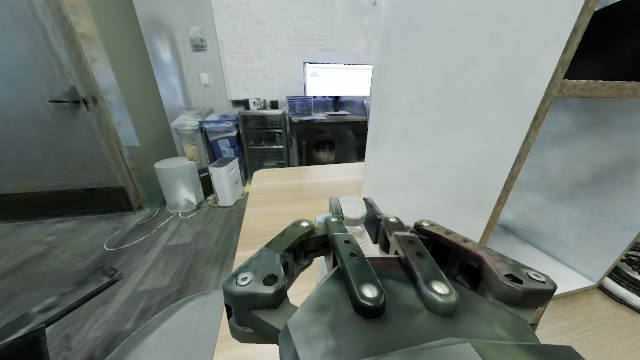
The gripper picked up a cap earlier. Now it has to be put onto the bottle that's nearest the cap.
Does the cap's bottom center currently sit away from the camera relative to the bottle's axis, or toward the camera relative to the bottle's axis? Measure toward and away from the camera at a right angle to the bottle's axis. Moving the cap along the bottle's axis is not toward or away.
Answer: toward

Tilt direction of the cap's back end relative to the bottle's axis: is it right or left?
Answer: right

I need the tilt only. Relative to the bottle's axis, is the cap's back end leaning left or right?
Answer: right

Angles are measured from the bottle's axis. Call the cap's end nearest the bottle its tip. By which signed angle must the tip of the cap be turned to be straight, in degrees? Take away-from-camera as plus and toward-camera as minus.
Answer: -16°
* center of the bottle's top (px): x=354, y=224
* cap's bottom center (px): x=350, y=214
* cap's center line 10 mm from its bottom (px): x=351, y=206
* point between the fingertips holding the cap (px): x=349, y=206
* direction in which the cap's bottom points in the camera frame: [-0.03, 0.76, 0.65]
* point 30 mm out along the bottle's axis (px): x=357, y=194
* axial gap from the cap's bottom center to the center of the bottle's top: 0.0115 m
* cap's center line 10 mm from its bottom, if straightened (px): x=351, y=204
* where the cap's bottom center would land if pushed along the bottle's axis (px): x=349, y=225
